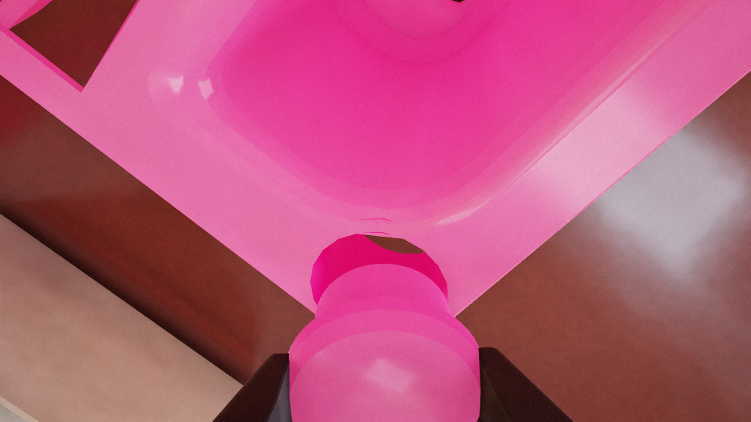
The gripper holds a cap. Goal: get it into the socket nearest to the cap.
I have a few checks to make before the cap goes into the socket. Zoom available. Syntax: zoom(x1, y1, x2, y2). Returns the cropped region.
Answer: zoom(280, 82, 620, 422)
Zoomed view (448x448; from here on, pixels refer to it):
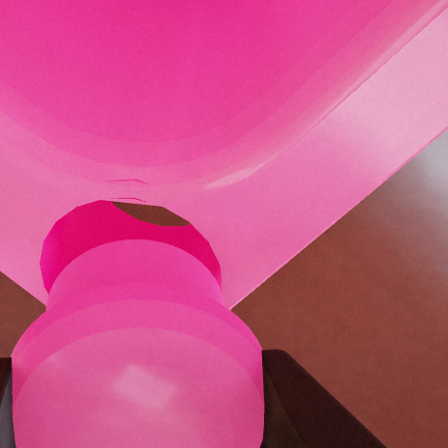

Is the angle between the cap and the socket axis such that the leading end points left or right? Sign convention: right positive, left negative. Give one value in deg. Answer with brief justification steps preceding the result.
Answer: Leading end at (135, 313)
20 mm back along its center line: (138, 427)
If it were straight, that would be at (103, 425)
The difference has a component of 34.5 px right
At about 9.35 px/mm, that's 34.5 / 9.35 = 3.7 mm
Its tail end leans asin(3.7 / 20) = 11° that way, so its leading end points left
=> -11

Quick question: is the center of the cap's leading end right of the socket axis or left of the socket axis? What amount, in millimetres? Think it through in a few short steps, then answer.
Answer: Leading end at (135, 313), socket at (130, 275)
Gap along the axis ≈ 7.8 mm
Pushed straight in, it lands at (145, 277)
Its miss has a component of 15.6 px right
Scale that way ≈ 7.66 px/mm
Offset = 15.6 / 7.66 = 2.0 mm
=> Right, 2.0 mm

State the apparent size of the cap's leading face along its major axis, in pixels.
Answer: 178 px

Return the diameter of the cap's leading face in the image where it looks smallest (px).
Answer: 142 px

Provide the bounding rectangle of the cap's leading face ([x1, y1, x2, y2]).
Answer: [46, 239, 224, 381]

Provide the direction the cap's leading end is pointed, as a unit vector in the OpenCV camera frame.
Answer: [-0.01, -0.49, 0.87]

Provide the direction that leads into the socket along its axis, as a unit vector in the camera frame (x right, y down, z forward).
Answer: [0.18, -0.48, 0.86]

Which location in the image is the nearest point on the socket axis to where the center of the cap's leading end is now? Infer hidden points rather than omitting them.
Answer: (119, 310)
